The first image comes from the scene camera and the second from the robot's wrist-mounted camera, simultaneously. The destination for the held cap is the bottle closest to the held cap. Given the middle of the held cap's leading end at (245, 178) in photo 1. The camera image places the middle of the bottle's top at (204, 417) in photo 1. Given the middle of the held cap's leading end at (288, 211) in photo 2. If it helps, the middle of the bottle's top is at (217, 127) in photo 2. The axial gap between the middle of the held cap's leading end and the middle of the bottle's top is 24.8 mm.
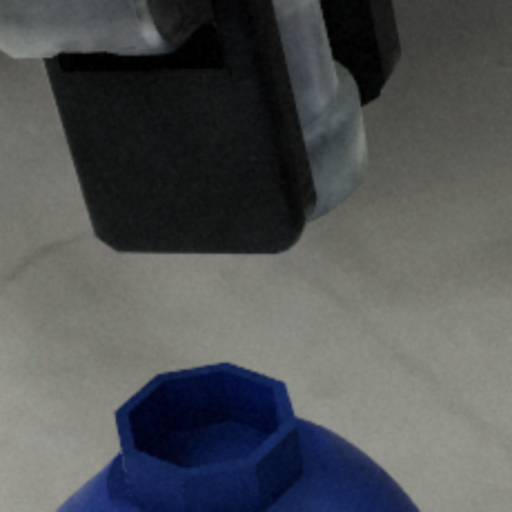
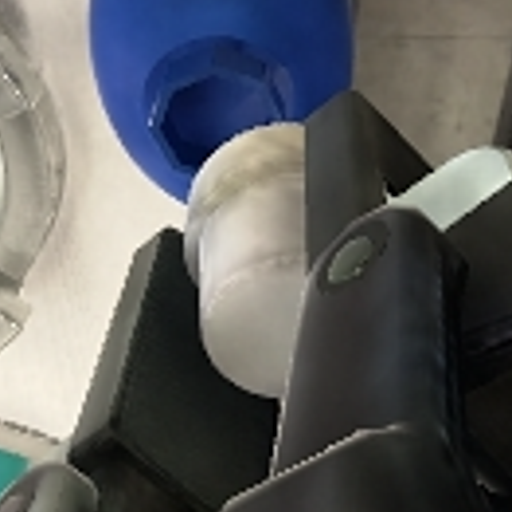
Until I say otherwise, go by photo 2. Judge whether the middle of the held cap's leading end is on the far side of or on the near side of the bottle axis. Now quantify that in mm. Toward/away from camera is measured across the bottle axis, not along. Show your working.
Photo 2: leading end at (288, 211), bottle at (217, 127)
Photo 1: leading end at (245, 178), bottle at (204, 417)
Let g be the gap along the axis, d the offset away from photo 2's camera, and s the offset to the right in photo 2
s ≈ 9.7 mm
In photo 2 it looks 9.5 mm out along the axis: 0.49 g + 0.87 d - 0.06 s = 9.5
In photo 1 it looks 23.3 mm out along the axis: 0.8 g - 0.56 d + 0.23 s = 23.3
Solving: g = 24.7 mm, d = -2.3 mm
Answer: near side, 2.3 mm

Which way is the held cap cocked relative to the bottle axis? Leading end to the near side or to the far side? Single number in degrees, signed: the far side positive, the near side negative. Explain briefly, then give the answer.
Leading end at (288, 211)
20 mm back along its center line: (293, 314)
If it were straight, that would be at (293, 317)
The difference has a component of 2.6 px to the near side
At about 7.31 px/mm, that's 2.6 / 7.31 = 0.4 mm
Its tail end leans asin(0.4 / 20) = 1° that way, so its leading end points to the far side
Answer: 1
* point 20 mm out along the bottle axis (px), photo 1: (178, 261)
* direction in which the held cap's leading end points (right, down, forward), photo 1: [0.21, 0.84, 0.51]
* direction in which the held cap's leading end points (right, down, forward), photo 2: [-0.04, -0.54, 0.84]
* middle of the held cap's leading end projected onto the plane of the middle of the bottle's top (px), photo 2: (284, 114)
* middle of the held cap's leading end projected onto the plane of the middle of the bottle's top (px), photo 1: (274, 373)

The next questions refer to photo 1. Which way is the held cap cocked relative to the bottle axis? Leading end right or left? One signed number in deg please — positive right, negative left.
1
